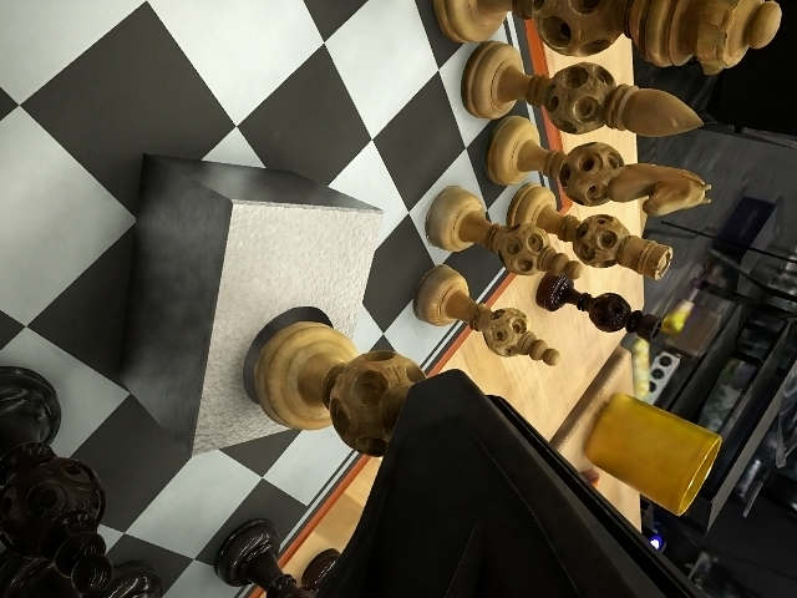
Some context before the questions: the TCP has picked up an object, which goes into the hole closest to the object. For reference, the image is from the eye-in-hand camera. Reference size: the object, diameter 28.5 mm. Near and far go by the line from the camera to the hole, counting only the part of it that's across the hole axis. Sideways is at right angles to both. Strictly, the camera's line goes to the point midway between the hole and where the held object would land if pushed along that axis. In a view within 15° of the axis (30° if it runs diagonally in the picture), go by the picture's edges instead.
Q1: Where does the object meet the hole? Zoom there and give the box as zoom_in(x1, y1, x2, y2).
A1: zoom_in(150, 220, 450, 520)
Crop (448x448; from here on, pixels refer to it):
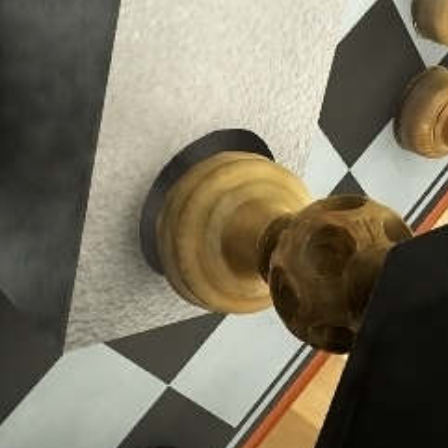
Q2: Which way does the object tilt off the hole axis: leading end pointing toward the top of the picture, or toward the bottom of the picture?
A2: down
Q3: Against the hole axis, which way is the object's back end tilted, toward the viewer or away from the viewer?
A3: toward
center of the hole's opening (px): [211, 204]
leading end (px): [231, 230]
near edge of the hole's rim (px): [162, 167]
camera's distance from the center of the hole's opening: 16.5 cm
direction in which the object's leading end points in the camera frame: [-0.52, -0.01, 0.85]
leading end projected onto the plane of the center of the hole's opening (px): [208, 213]
